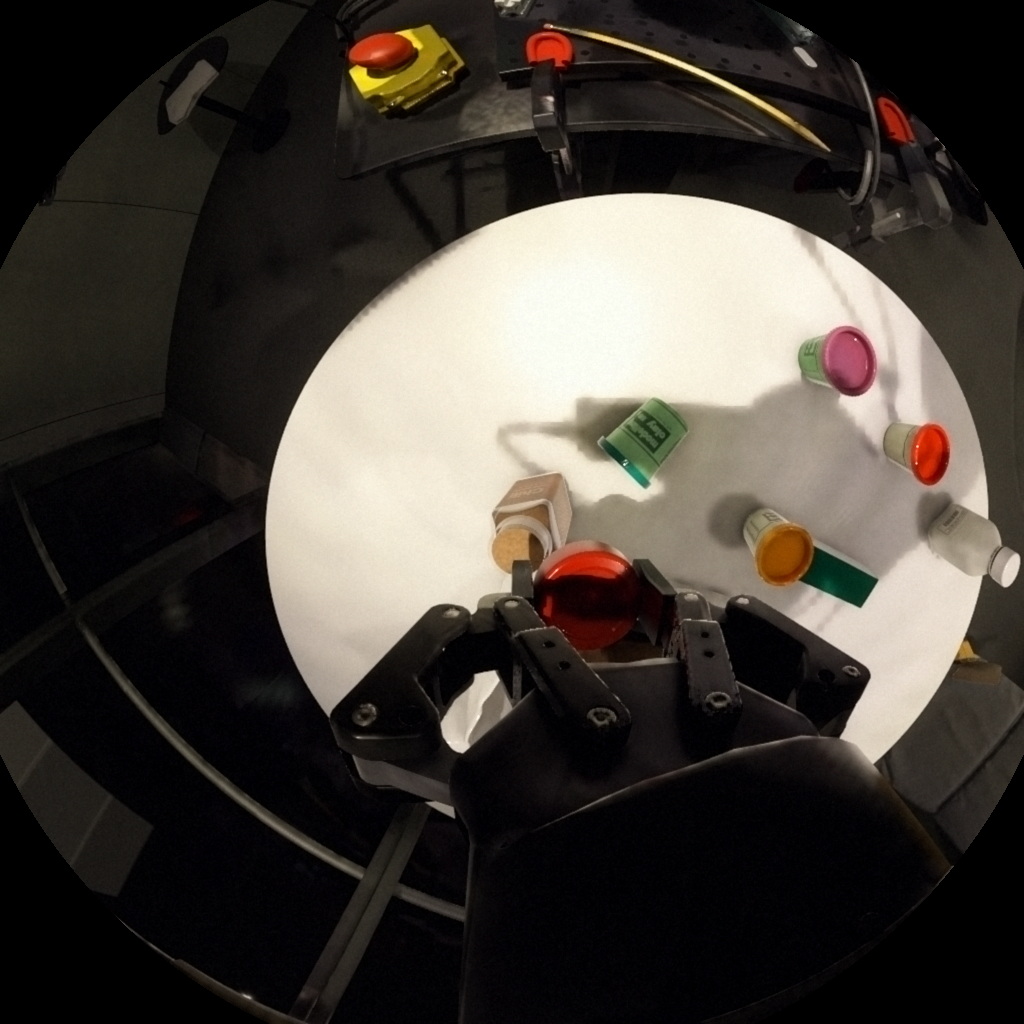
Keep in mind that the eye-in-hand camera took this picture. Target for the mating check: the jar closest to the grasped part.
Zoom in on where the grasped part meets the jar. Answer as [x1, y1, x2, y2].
[400, 330, 800, 730]
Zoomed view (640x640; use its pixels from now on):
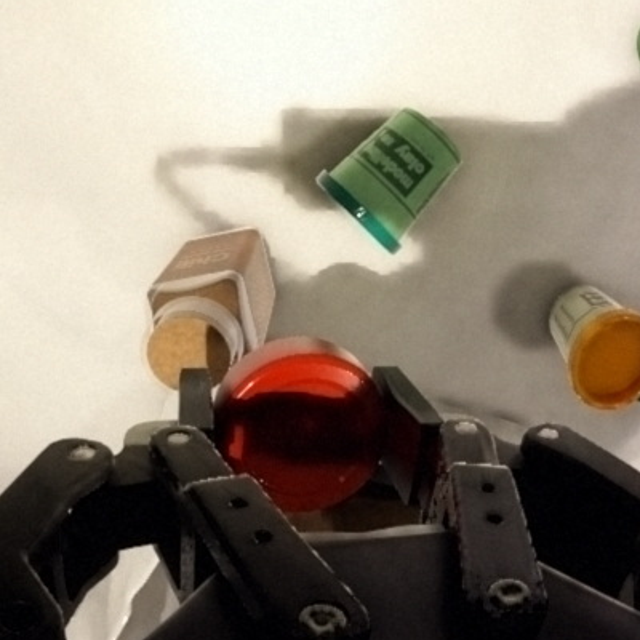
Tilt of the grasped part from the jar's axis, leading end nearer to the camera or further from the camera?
Further
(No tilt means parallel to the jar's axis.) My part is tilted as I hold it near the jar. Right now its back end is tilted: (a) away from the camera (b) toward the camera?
b
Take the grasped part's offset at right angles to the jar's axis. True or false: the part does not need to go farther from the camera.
False
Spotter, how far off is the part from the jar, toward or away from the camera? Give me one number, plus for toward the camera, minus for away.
+28.1 mm
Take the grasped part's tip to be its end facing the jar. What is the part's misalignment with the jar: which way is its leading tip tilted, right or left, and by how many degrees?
Left, 11 degrees
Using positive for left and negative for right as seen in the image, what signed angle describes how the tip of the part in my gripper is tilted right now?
11°
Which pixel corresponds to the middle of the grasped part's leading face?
(294, 415)
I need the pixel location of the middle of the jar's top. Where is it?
(188, 356)
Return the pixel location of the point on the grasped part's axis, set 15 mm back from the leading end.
(304, 440)
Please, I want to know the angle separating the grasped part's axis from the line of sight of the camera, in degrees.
26 degrees
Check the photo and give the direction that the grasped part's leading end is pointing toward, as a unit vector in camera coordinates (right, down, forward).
[0.00, -0.21, 0.98]
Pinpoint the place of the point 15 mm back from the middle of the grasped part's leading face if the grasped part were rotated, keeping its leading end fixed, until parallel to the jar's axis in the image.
(290, 447)
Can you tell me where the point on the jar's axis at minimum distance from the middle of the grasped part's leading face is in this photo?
(140, 452)
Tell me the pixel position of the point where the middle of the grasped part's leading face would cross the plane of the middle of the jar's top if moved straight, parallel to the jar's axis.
(305, 321)
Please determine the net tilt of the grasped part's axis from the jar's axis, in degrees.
16 degrees
